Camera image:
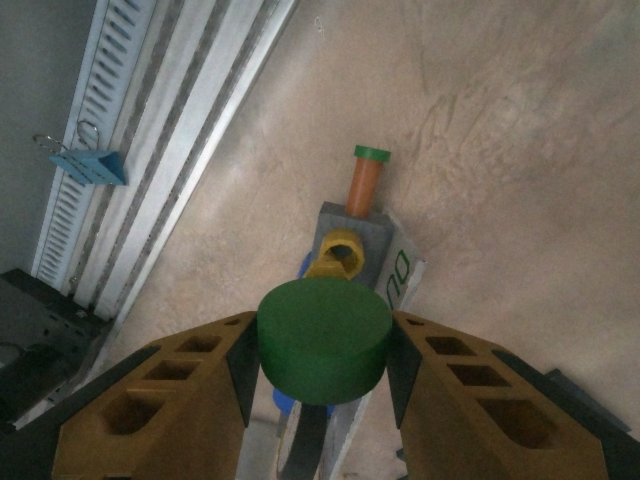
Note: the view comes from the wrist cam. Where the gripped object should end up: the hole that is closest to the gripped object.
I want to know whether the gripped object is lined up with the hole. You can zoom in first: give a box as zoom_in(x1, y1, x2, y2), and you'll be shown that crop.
zoom_in(260, 200, 380, 320)
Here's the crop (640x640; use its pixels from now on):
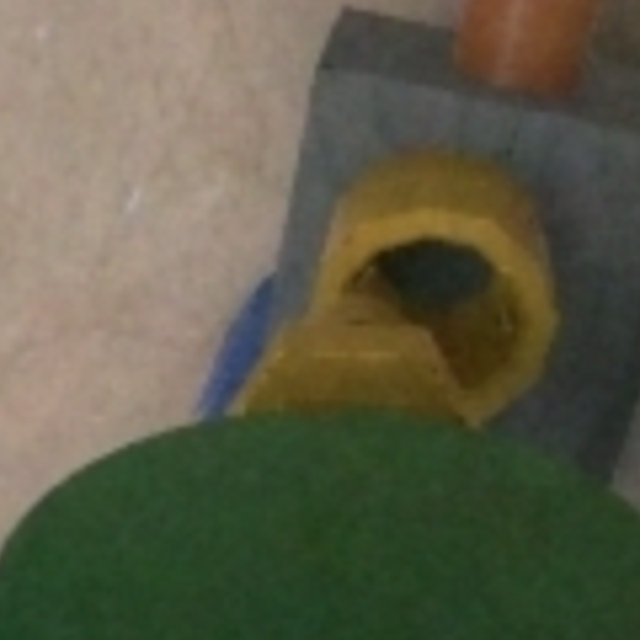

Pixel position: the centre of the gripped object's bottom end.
(356, 348)

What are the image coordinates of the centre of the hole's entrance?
(430, 323)

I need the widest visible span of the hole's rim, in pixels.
184 px

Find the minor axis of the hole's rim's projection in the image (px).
162 px

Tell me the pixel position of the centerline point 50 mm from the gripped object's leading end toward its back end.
(343, 600)

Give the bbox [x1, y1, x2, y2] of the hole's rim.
[340, 239, 523, 403]

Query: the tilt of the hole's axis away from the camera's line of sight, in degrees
27°

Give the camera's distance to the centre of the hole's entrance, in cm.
14.7 cm

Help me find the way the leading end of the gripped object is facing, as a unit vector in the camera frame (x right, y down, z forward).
[0.05, -0.29, 0.95]

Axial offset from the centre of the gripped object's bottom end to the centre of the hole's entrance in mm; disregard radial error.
3.9 mm

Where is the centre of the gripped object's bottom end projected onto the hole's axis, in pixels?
(429, 338)

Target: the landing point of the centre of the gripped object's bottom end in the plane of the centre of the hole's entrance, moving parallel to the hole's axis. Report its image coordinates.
(358, 333)

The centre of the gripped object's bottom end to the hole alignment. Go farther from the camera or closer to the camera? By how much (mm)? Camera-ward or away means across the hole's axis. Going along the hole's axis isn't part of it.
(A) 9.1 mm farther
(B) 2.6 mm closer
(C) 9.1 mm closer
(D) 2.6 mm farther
B

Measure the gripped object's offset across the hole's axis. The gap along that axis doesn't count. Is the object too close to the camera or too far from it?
Too far

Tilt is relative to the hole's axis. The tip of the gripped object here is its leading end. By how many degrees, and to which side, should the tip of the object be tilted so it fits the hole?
3° to the right

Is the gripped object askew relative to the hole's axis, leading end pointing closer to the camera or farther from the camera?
Farther
